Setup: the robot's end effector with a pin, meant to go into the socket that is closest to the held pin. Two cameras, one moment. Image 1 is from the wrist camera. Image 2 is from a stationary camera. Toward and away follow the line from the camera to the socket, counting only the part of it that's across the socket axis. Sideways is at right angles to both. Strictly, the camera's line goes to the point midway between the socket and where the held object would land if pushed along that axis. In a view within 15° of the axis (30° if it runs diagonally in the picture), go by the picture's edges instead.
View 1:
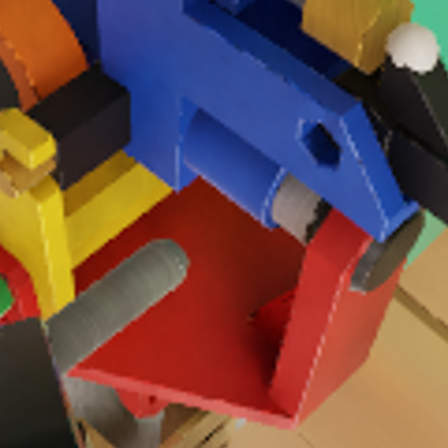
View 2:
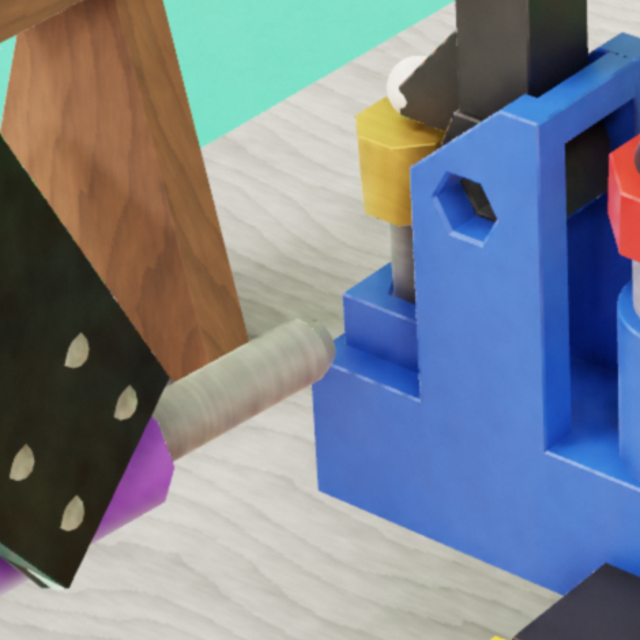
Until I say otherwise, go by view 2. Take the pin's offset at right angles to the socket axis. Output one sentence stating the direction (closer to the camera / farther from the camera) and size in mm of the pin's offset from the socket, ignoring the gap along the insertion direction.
The pin is 1.0 mm closer to the camera.
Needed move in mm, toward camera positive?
-1.0 mm
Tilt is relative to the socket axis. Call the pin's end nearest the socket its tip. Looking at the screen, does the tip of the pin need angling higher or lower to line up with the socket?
Higher
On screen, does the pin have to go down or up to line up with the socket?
Up
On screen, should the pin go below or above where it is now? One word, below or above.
above
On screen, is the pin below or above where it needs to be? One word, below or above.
below
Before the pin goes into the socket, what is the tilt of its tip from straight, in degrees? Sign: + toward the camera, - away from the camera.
+2°
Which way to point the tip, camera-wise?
Away from the camera.
